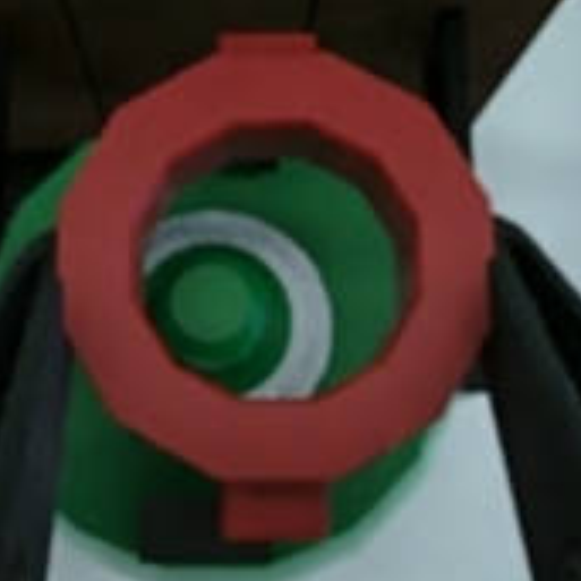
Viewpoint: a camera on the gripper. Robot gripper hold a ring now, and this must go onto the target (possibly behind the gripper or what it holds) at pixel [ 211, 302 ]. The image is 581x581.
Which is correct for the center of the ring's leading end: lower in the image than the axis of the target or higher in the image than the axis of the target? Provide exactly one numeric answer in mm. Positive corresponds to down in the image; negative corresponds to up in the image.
-1
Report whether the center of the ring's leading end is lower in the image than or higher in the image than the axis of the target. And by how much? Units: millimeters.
higher, 1 mm
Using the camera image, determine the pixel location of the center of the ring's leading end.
(269, 279)
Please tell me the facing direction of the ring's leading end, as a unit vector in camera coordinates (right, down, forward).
[0.02, 0.14, 0.99]
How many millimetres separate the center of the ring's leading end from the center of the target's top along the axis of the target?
Hard to tell from nearly end-on: about 5 to 20 mm. A look from the side would settle it.
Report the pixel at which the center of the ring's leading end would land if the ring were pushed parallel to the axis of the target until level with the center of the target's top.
(265, 298)
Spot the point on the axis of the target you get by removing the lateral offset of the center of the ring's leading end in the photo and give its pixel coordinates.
(209, 284)
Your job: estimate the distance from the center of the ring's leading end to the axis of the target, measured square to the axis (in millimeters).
10 mm
